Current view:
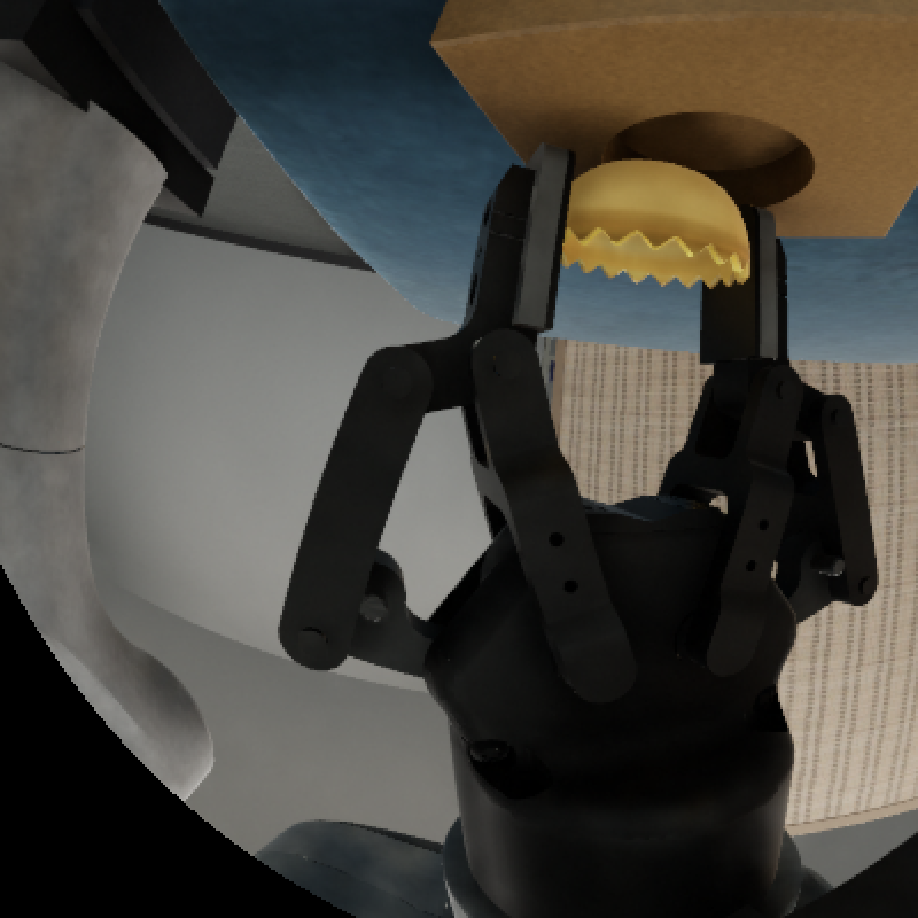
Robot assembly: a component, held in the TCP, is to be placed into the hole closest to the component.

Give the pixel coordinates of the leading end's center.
[656, 178]
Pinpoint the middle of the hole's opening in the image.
[708, 171]
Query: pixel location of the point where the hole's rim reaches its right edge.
[811, 178]
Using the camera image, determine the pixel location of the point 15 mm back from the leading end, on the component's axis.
[647, 241]
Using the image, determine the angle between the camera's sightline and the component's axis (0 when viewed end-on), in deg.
70
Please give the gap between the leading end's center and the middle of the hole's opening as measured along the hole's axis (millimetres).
2.1
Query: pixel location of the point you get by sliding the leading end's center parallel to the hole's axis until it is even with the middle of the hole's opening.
[656, 170]
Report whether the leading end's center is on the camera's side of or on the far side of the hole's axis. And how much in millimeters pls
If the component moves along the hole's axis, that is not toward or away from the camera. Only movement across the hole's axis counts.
1.4 mm to the far side
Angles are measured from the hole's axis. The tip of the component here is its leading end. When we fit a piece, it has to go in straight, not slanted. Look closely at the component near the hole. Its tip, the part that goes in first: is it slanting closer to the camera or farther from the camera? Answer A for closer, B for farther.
A
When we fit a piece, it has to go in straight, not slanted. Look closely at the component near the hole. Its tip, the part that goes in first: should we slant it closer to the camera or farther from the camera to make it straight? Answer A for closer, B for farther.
B
